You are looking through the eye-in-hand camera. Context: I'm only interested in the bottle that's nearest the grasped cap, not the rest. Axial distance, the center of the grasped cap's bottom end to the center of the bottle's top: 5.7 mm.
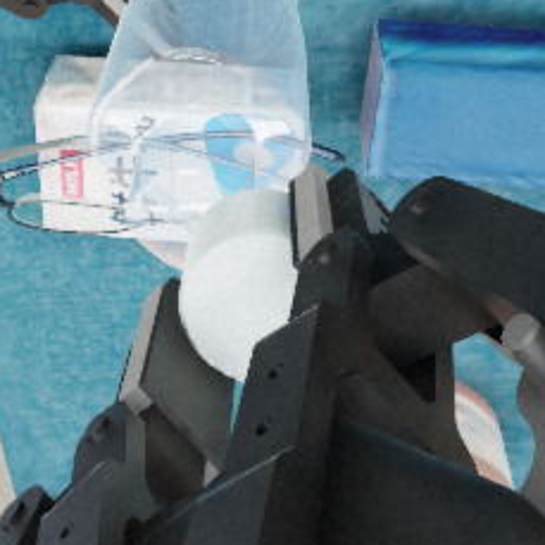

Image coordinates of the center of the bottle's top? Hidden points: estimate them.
(188, 222)
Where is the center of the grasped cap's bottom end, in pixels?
(266, 262)
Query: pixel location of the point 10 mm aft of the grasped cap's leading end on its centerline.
(265, 288)
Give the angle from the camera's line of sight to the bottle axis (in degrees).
40.5 degrees
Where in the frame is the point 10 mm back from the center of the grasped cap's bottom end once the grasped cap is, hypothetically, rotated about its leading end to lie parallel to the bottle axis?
(265, 297)
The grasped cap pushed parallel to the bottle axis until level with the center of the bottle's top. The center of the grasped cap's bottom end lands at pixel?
(266, 244)
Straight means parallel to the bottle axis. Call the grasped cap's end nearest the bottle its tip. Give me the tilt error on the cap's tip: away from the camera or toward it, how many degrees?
Away from the camera, 12.9°
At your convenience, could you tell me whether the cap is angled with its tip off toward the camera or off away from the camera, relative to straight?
Away
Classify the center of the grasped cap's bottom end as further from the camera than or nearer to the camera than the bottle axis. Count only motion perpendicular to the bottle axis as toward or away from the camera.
Further
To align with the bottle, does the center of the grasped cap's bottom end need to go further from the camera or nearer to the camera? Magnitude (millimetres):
Nearer, 3.9 mm
